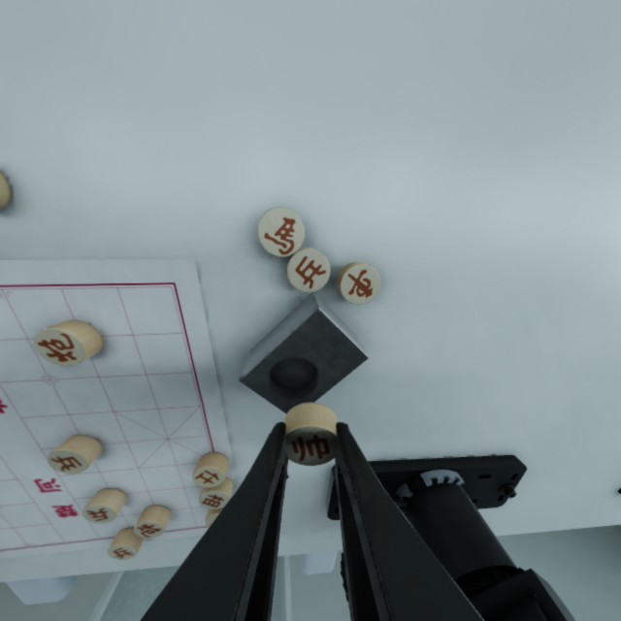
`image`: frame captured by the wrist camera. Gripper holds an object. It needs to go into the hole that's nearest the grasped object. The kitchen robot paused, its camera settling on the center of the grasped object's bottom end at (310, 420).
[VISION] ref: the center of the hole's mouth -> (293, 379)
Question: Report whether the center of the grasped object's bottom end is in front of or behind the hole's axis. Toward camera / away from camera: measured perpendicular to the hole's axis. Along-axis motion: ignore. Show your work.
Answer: Leading end at (310, 420), hole at (293, 379)
Gap along the axis ≈ 23.9 mm
Pushed straight in, it lands at (307, 385)
Its miss has a component of 7.7 px away from the viewer
Scale that way ≈ 1.42 px/mm
Offset = 7.7 / 1.42 = 5.4 mm
=> behind

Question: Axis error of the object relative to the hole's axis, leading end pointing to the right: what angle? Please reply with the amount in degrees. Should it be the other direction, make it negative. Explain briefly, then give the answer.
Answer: Leading end at (310, 420)
10 mm back along its center line: (310, 441)
If it were straight, that would be at (313, 441)
The difference has a component of 2.2 px to the left
At about 2.36 px/mm, that's 2.2 / 2.36 = 0.9 mm
Its tail end leans asin(0.9 / 10) = 5° that way, so its leading end points to the right
=> 5

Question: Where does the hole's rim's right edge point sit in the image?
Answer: (319, 376)

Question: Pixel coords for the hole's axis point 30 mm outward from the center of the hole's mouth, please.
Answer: (294, 425)

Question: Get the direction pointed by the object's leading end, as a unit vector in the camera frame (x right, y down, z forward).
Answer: [0.00, -0.38, 0.92]

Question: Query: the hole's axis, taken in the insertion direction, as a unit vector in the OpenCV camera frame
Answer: [-0.09, -0.34, 0.94]

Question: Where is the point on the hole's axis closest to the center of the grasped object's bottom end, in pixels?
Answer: (294, 413)
